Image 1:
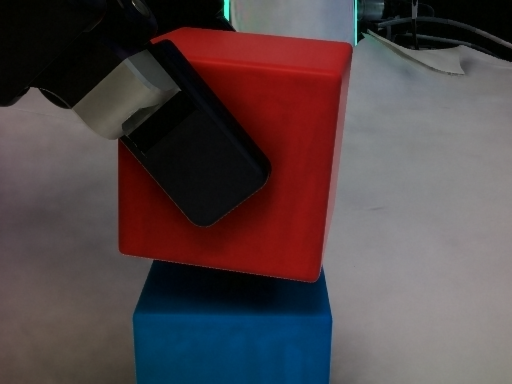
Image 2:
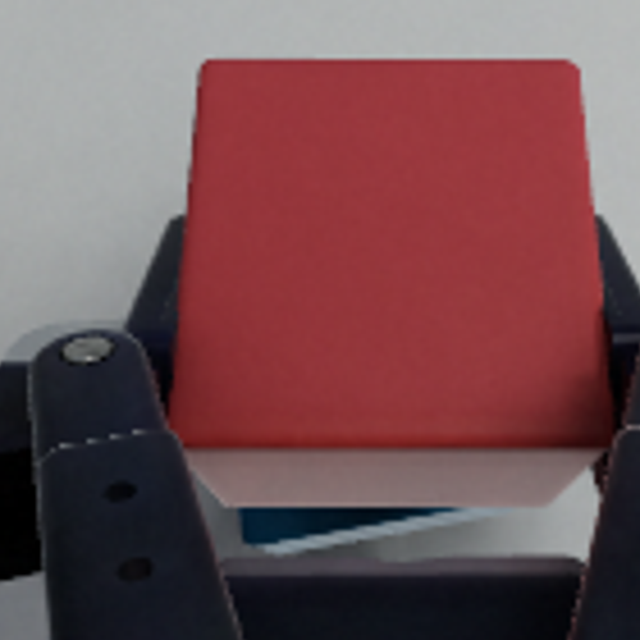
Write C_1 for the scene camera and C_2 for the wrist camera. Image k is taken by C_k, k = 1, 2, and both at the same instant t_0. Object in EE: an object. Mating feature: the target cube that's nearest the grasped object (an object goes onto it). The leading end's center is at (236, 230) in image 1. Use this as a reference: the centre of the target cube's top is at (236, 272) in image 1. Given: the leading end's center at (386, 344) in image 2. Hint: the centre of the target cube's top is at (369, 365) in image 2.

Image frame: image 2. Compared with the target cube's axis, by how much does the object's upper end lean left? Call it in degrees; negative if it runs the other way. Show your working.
Leading end at (386, 344)
30 mm back along its center line: (388, 284)
If it were straight, that would be at (385, 299)
The difference has a component of 3.0 px right
At about 7.43 px/mm, that's 3.0 / 7.43 = 0.4 mm
Its upper end leans asin(0.4 / 30) = 1° that way, so its leading end points left
So: -1

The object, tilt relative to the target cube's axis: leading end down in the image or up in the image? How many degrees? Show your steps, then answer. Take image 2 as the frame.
Leading end at (386, 344)
30 mm back along its center line: (388, 284)
If it were straight, that would be at (385, 299)
The difference has a component of 14.7 px up in the image
At about 7.33 px/mm, that's 14.7 / 7.33 = 2.0 mm
Its upper end leans asin(2.0 / 30) = 4° that way, so its leading end points down in the image
So: down, 4°

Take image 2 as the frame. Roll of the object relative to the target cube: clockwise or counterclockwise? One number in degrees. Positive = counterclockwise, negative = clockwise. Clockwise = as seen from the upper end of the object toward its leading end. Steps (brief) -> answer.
Across its leading end, its midline runs from (230, 344) to (542, 344)
Matched to the target cube, that would run from (231, 369) to (538, 320)
So it's rolled about 9° clockwise
So: -9

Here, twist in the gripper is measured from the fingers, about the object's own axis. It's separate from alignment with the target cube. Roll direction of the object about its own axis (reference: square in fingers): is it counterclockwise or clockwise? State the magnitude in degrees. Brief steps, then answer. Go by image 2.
Across its leading end, its midline runs from (230, 344) to (542, 344)
Square in the fingers, that would run from (230, 345) to (542, 343)
So it's rolled about 0°
So: 0°

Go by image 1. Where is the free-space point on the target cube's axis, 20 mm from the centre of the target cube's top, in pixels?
(235, 205)

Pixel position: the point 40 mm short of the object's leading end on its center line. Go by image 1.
(245, 84)

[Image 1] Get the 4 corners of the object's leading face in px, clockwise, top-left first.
(175, 189), (333, 210), (317, 286), (116, 256)

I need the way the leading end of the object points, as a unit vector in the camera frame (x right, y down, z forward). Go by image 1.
[-0.07, 0.94, 0.35]

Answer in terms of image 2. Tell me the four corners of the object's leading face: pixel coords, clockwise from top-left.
(240, 201), (532, 202), (554, 508), (219, 507)

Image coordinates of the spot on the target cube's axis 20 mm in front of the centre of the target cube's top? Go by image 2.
(366, 341)

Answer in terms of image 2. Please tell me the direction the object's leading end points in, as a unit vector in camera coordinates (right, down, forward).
[-0.01, 0.48, 0.88]

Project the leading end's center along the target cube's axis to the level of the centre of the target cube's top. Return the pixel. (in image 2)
(387, 360)

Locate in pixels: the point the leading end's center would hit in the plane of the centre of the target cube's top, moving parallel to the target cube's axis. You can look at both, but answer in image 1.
(236, 277)

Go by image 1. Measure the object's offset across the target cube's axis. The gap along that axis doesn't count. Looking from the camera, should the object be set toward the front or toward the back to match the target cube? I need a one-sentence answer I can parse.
It should be set toward the back.

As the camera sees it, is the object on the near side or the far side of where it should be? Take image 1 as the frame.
the near side
